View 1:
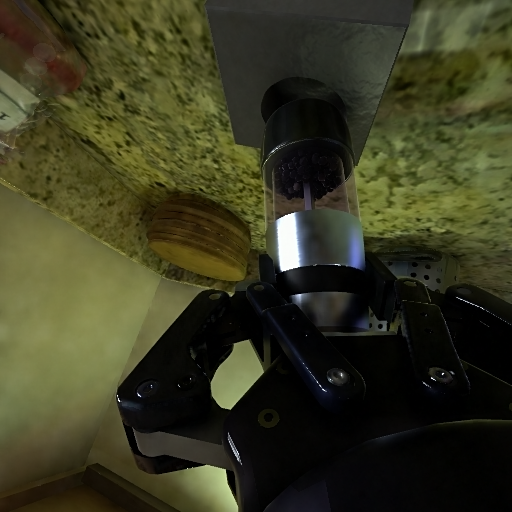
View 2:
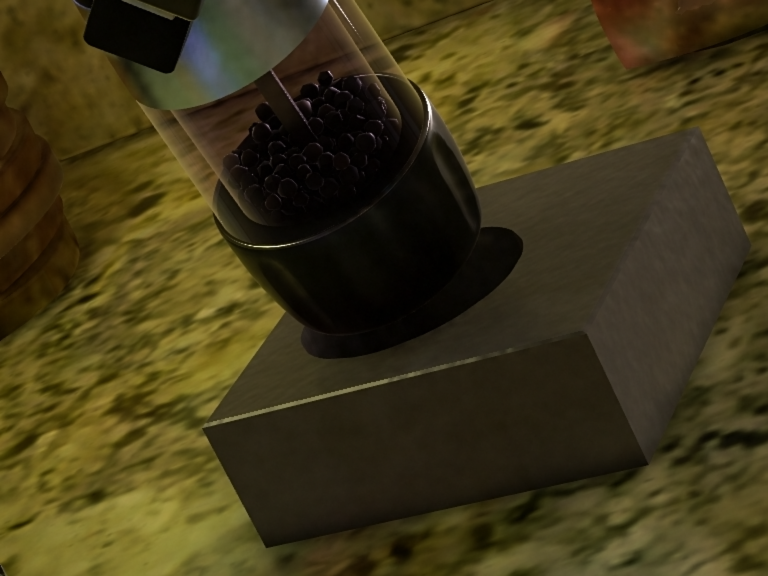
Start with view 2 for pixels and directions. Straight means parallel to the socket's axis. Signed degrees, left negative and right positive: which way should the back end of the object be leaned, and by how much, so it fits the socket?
+7°
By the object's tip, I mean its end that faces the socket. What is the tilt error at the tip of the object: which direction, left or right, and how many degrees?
Right, 7°
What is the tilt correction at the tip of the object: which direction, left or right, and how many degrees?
Left, 7°
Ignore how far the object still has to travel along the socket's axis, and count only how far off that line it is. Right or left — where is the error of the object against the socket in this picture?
Left
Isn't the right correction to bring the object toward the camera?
No
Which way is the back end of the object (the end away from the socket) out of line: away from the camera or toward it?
Toward it
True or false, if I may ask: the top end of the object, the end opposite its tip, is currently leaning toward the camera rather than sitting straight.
True
